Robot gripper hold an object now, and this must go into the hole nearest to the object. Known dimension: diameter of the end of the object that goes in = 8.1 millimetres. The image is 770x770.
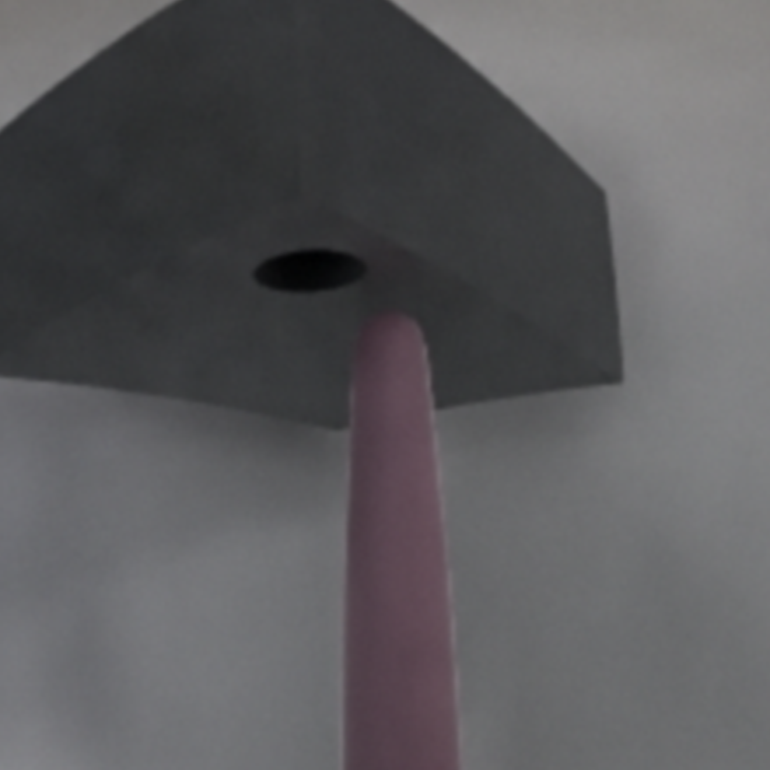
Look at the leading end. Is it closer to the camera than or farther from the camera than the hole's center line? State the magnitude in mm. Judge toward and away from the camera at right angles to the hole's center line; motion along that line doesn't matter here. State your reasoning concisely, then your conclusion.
Leading end at (388,316), hole at (310,272)
Gap along the axis ≈ 2.9 mm
Pushed straight in, it lands at (387,286)
Its miss has a component of 18.2 px farther from the camera
Scale that way ≈ 4.64 px/mm
Offset = 18.2 / 4.64 = 3.9 mm
Answer: 3.9 mm farther
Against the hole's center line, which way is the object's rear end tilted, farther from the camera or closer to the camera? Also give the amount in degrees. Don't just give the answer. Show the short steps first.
If it were straight, the object would be seen about 69° from end-on
It's seen about 68° from end-on
Its rear end leans 69 - 68 = 1° closer to the camera, so its leading end points farther from the camera
Answer: 1° closer
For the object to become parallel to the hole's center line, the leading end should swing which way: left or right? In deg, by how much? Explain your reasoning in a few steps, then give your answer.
Leading end at (388,316)
30 mm back along its center line: (399,666)
If it were straight, that would be at (407,666)
The difference has a component of 8.5 px left
At about 12.48 px/mm, that's 8.5 / 12.48 = 0.7 mm
Its rear end leans asin(0.7 / 30) = 1° that way, so its leading end points right
Answer: 1° left
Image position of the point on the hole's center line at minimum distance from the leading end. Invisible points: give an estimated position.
(311,303)
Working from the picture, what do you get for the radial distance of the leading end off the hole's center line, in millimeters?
7.1
